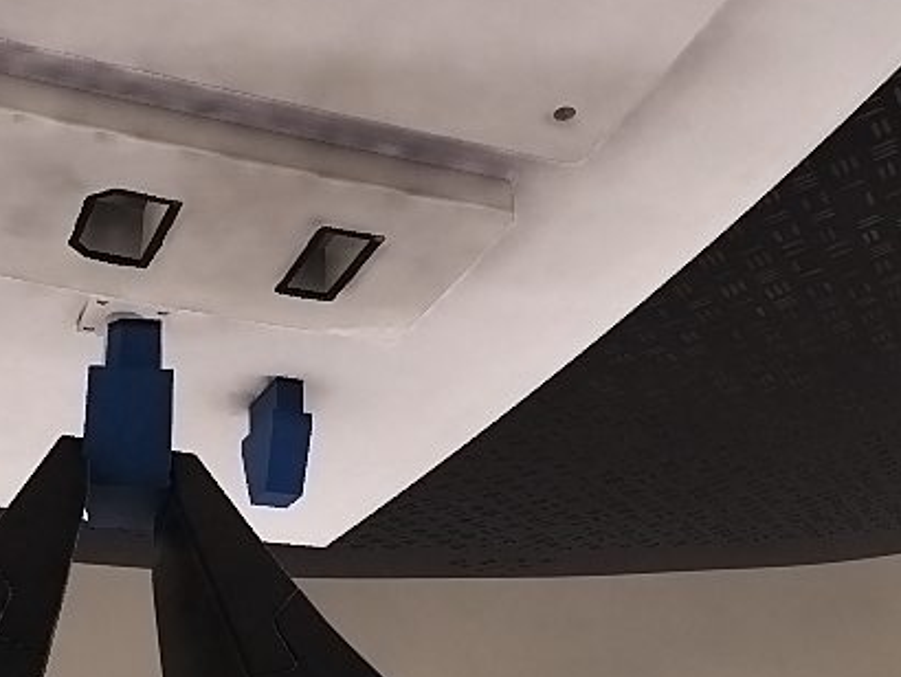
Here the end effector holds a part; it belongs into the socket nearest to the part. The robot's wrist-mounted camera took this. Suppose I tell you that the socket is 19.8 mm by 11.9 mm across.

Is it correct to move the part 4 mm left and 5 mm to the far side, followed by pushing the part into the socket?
Not yet. Twist the part 16° clockwise, as seen from its tail end. Then make that move, and slide it straight in.
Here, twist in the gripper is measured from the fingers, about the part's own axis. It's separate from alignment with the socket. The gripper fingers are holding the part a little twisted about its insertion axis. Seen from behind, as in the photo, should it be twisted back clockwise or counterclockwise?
Clockwise
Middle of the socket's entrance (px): [121, 229]
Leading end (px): [135, 342]
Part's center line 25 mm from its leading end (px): [127, 497]
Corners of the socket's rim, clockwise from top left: [100, 191], [171, 205], [140, 263], [74, 250]
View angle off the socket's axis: 58°
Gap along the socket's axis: 24 mm
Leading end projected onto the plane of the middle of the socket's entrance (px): [144, 213]
